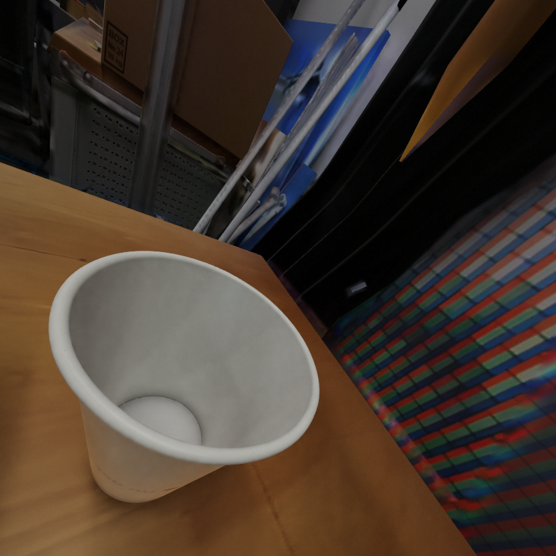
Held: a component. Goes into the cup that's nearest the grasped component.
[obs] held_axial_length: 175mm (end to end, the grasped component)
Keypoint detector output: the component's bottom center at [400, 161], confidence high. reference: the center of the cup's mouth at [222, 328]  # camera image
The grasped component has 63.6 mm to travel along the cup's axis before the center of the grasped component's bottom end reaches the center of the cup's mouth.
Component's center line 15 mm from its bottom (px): [473, 67]
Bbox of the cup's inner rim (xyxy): [67, 254, 313, 447]
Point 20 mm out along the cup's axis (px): [248, 285]
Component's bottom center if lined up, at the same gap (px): [351, 118]
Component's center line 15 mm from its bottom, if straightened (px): [474, 68]
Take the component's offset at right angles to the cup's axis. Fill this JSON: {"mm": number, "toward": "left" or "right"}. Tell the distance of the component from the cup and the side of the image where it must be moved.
{"mm": 13.5, "toward": "left"}
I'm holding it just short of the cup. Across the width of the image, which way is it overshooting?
To the right.
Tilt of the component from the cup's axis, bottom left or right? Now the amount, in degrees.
1 degree right
